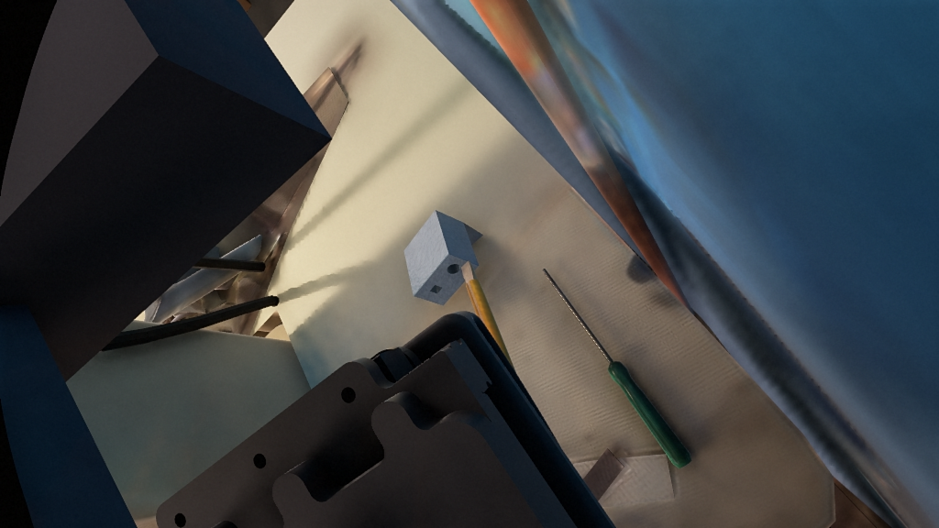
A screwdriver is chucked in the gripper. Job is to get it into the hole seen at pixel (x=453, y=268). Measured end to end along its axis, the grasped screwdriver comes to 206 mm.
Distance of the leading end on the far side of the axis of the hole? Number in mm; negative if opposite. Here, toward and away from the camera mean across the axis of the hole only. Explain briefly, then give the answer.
Leading end at x=465, y=264, hole at x=453, y=268
Gap along the axis ≈ 2.1 mm
Pushed straight in, it lands at x=464, y=261
Its miss has a component of 3.6 px closer to the camera
Scale that way ≈ 1.31 px/mm
Offset = 3.6 / 1.31 = 2.7 mm
Answer: -2.7

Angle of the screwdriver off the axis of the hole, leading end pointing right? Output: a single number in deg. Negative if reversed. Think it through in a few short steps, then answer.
Leading end at x=465, y=264
50 mm back along its center line: x=496, y=334
If it were straight, that would be at x=489, y=337
The difference has a component of 6.8 px right
At about 2.17 px/mm, that's 6.8 / 2.17 = 3.1 mm
Its tail end leans asin(3.1 / 50) = 4° that way, so its leading end points left
Answer: -4

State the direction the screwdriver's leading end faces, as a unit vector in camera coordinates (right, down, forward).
[-0.29, -0.65, 0.70]
